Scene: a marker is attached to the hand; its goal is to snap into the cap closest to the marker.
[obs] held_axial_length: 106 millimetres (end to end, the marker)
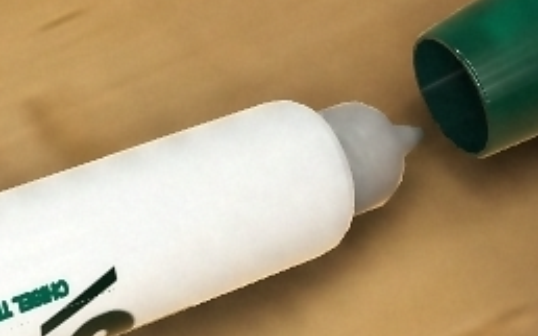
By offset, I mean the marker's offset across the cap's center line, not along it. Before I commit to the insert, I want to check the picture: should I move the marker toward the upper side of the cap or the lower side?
Move it toward the upper side in the picture.
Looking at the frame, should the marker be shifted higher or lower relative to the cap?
Higher
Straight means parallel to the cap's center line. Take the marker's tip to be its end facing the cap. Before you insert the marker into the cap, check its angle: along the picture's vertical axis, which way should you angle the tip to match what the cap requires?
Up
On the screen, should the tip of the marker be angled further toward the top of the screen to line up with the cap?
Yes
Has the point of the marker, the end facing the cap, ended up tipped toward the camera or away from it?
Away from it
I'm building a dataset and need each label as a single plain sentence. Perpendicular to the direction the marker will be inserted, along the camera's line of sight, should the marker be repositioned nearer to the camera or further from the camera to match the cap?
It should be repositioned nearer to the camera.
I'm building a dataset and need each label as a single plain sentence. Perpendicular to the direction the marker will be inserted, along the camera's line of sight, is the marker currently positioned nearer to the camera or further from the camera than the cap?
It is positioned further from the camera.
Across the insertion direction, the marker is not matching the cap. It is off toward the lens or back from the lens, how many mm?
Back from the lens, 1.4 mm.
